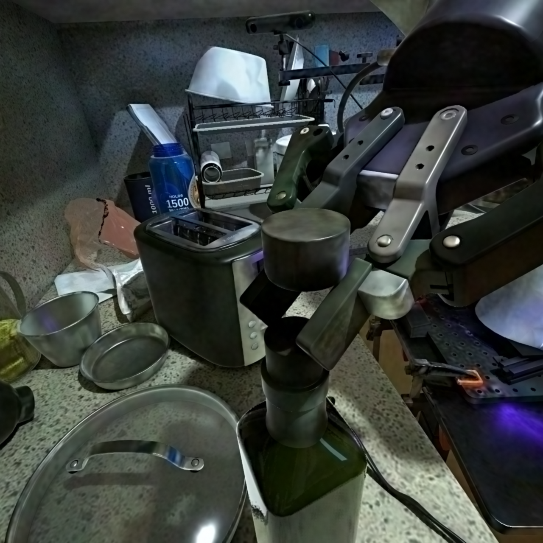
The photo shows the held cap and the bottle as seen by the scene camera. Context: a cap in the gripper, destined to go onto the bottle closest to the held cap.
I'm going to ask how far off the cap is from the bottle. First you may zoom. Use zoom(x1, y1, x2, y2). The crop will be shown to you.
zoom(170, 180, 400, 410)
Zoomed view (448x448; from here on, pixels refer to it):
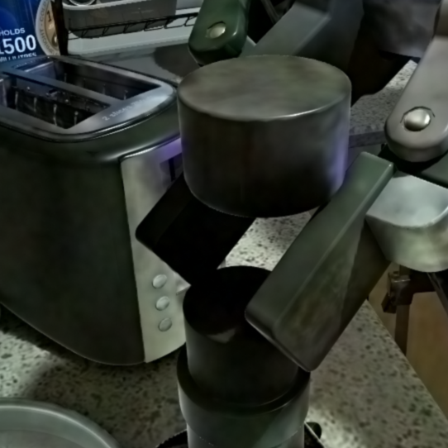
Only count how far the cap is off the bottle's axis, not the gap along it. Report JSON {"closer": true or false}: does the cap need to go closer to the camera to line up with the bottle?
{"closer": true}
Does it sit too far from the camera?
Yes.
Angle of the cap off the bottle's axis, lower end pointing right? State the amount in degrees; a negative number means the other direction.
0.5
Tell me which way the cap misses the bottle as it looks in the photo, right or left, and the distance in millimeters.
Right, 5.2 millimeters
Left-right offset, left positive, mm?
-5.2 mm
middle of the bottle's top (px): (240, 300)
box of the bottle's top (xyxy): [182, 264, 299, 343]
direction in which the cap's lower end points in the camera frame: [0.07, 0.87, 0.49]
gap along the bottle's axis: 28.7 mm
